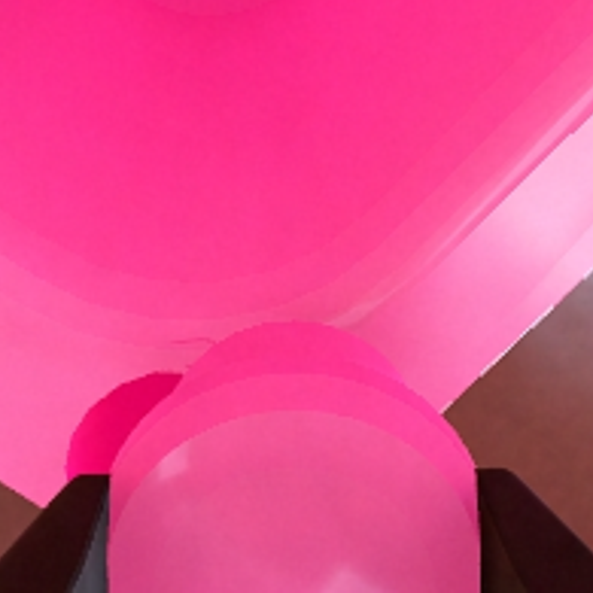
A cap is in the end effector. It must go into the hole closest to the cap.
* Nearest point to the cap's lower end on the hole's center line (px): [193, 522]
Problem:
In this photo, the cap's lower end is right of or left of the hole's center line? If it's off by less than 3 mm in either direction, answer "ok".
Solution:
Right
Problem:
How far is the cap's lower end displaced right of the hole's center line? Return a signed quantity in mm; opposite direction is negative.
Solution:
8
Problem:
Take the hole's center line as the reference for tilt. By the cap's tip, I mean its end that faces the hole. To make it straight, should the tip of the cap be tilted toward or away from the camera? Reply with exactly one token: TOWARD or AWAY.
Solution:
TOWARD
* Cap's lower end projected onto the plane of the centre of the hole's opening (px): [291, 394]
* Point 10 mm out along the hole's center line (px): [191, 552]
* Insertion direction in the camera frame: [0.00, -0.36, 0.93]
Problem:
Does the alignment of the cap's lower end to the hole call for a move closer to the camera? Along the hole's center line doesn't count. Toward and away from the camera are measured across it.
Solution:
No
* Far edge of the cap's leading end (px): [287, 556]
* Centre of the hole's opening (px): [197, 473]
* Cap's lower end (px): [292, 440]
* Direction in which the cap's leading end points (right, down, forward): [0.00, -0.20, 0.98]
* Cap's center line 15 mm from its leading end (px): [293, 542]
